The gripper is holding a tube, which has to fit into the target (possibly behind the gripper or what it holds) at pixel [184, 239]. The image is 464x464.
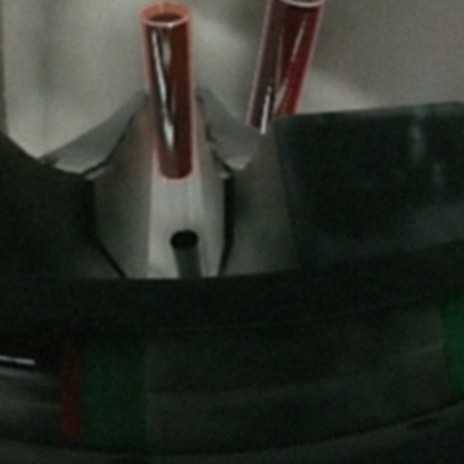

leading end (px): x=180, y=221
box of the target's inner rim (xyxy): [171, 230, 196, 249]
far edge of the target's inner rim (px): x=182, y=230
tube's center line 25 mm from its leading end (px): x=177, y=186
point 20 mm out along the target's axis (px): x=178, y=211
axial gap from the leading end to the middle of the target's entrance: 16 mm
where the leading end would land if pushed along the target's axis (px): x=184, y=243
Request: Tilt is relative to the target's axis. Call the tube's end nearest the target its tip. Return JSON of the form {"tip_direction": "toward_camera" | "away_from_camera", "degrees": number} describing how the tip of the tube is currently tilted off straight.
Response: {"tip_direction": "away_from_camera", "degrees": 8}
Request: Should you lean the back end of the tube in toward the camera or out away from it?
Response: away
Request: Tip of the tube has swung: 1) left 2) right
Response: 1
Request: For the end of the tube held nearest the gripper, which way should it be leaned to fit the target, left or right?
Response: left
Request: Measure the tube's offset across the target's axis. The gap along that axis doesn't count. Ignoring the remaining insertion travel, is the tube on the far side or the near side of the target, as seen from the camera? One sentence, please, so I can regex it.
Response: It is on the near side.
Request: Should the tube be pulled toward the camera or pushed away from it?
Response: pushed
